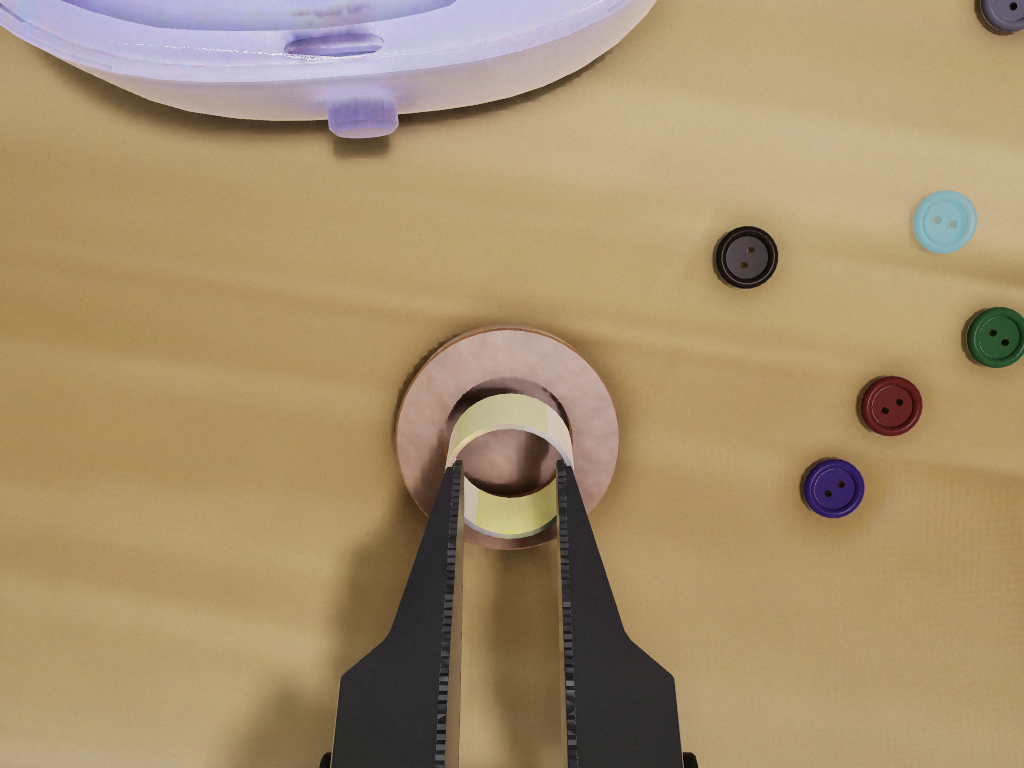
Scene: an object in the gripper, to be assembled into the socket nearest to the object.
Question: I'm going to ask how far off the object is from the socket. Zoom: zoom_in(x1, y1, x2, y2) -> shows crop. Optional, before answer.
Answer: zoom_in(410, 320, 680, 590)
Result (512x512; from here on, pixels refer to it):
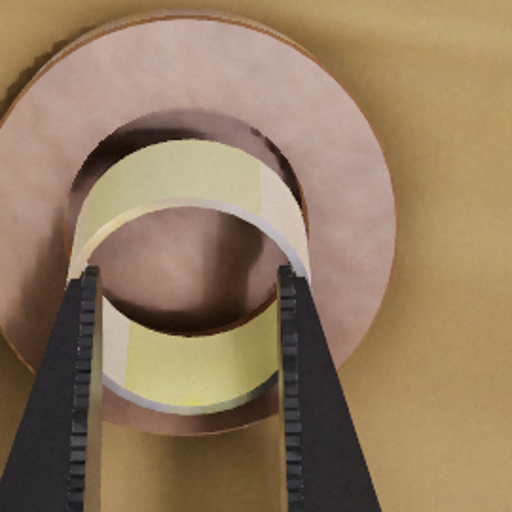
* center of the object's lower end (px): (190, 245)
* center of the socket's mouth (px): (186, 229)
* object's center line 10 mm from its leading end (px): (188, 303)
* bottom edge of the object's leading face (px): (191, 345)
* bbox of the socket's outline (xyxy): [63, 108, 308, 349]
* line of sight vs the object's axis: 27°
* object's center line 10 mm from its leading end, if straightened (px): (193, 269)
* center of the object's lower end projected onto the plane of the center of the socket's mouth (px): (188, 224)
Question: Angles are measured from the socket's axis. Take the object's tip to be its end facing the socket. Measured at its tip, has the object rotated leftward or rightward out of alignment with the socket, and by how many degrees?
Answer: Rightward, 2°
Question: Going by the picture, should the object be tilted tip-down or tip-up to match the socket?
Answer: tip-down
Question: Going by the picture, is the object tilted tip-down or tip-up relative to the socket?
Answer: tip-up
